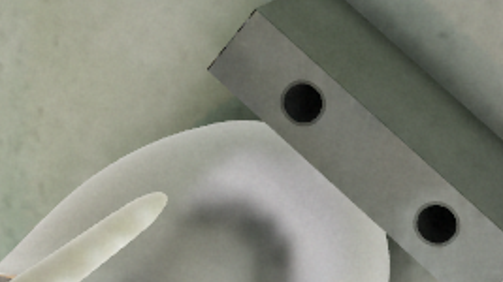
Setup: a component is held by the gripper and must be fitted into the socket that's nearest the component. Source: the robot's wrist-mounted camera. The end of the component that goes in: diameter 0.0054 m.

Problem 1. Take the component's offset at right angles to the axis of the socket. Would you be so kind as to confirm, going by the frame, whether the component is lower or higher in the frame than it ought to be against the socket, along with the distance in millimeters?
Higher, 5 mm

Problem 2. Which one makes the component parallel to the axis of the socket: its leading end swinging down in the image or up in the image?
Up

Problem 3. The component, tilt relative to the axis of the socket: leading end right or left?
Left

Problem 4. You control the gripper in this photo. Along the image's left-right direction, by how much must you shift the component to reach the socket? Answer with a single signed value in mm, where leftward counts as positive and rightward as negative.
+9 mm

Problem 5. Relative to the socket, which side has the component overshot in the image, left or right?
Right

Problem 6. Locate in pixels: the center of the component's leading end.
[161, 198]

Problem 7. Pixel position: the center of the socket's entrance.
[302, 103]

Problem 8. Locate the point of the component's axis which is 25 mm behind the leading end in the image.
[129, 221]

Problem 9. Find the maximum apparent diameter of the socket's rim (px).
40

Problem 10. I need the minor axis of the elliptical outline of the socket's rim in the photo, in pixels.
37

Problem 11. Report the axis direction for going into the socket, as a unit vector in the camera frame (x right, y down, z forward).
[0.44, -0.28, 0.85]

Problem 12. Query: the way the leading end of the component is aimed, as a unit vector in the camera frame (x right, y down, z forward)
[0.28, -0.21, 0.94]

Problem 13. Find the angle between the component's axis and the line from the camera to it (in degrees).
15.3

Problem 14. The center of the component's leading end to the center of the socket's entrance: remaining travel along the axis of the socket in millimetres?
112 mm

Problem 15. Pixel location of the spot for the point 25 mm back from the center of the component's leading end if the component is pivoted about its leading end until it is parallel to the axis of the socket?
[106, 232]

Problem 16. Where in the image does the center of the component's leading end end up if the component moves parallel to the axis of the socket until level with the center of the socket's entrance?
[338, 87]
